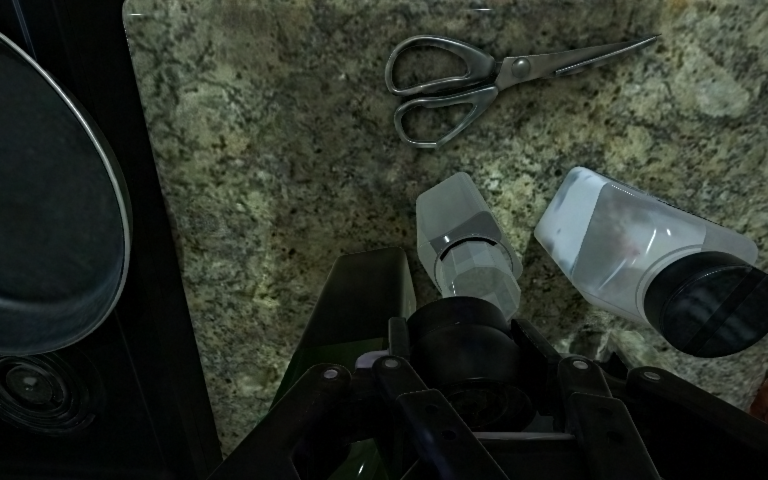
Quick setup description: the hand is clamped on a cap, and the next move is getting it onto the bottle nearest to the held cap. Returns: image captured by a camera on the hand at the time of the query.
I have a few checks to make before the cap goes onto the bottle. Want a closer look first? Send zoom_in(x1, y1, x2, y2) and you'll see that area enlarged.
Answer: zoom_in(340, 200, 620, 480)
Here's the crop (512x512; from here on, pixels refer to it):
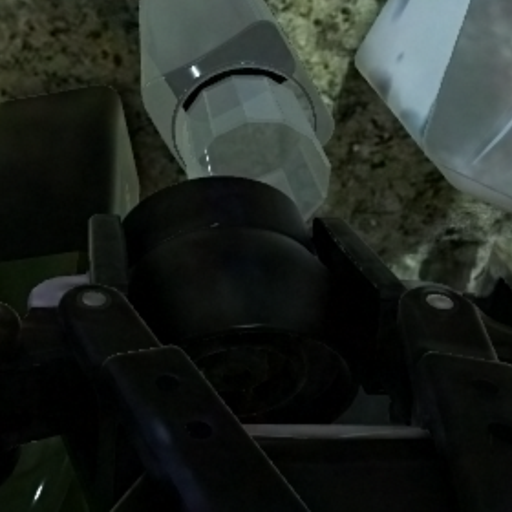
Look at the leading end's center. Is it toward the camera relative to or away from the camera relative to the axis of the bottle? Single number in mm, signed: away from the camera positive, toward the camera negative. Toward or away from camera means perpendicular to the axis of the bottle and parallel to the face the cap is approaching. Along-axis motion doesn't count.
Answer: -8.2
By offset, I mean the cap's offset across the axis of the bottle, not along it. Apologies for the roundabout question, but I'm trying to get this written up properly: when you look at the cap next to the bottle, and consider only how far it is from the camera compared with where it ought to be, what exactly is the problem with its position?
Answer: It's too close to the camera
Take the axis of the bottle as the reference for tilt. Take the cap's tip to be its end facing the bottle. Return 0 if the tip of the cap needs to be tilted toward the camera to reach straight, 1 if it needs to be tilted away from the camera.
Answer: 1
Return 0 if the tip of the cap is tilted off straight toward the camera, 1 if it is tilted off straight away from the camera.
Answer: 0
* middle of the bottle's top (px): (259, 179)
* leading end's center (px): (208, 244)
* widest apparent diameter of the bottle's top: 141 px
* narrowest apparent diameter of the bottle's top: 118 px
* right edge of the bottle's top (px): (330, 164)
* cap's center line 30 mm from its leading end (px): (232, 355)
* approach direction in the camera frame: [0.07, -0.38, 0.92]
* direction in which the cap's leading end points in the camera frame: [-0.01, -0.59, 0.81]
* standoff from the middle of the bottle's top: 36.9 mm
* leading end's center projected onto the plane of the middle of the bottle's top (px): (196, 168)
